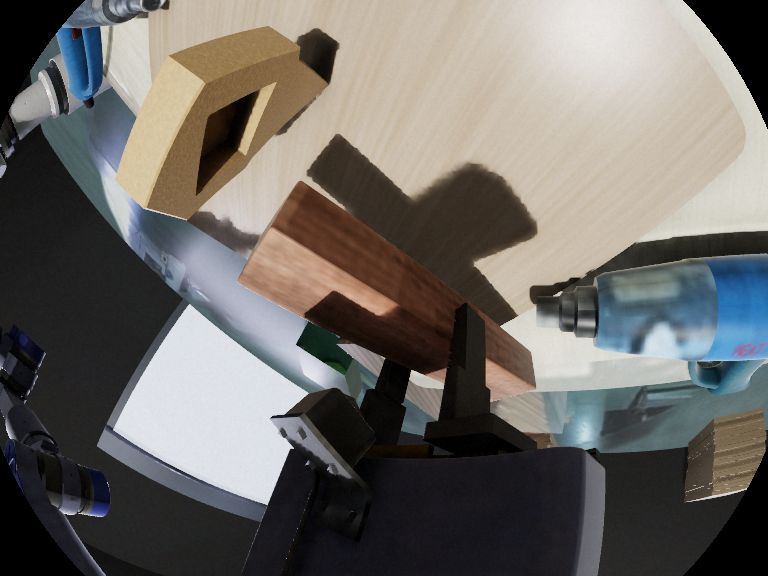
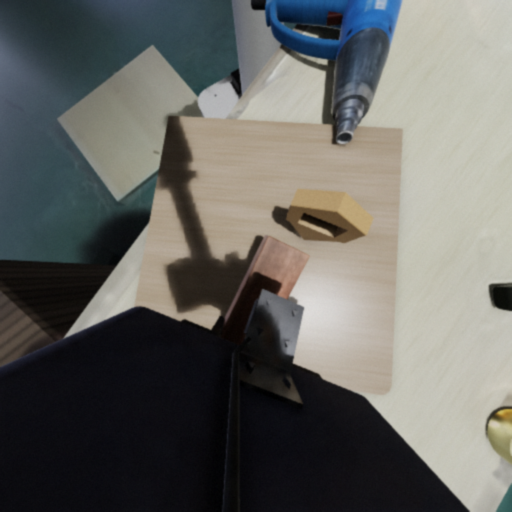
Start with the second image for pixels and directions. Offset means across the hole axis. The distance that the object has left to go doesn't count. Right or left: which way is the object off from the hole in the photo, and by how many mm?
Left, 22.5 mm

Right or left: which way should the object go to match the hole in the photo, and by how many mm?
Right, 22.5 mm

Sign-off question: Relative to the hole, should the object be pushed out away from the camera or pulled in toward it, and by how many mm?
Out away from the camera, 8.7 mm

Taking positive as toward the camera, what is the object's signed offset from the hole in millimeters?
+8.7 mm

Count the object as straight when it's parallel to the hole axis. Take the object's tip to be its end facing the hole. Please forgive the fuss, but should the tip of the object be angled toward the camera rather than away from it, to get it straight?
No

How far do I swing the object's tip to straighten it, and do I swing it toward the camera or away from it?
10°, away from the camera

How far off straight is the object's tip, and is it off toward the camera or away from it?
10°, toward the camera

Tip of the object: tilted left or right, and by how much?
Right by 4°

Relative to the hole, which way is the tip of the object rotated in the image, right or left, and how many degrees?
Right, 4 degrees
